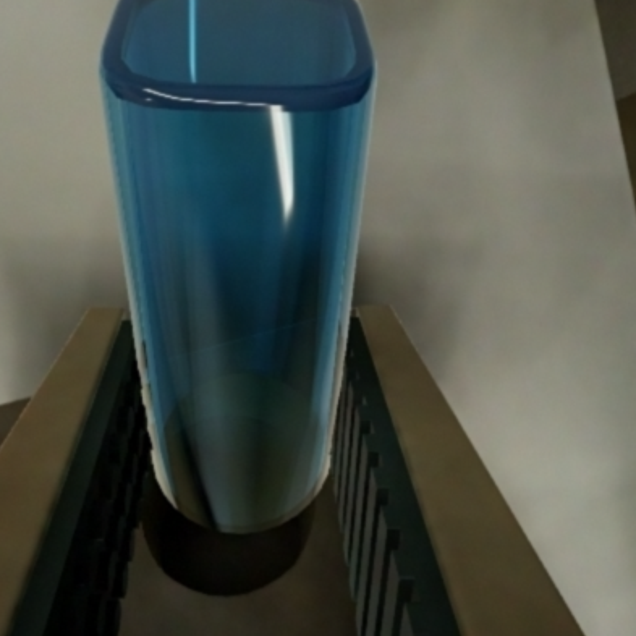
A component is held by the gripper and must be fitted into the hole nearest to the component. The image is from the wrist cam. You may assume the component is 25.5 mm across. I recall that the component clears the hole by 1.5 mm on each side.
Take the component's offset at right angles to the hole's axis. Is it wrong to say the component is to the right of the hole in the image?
No

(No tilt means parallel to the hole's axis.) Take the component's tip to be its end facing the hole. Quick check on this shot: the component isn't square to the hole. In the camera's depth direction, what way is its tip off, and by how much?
Toward the camera, 9°

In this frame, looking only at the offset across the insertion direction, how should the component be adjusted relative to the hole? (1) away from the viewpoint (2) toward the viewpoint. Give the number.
2

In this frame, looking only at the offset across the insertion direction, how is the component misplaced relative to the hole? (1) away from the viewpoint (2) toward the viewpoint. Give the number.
1

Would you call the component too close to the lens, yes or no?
No
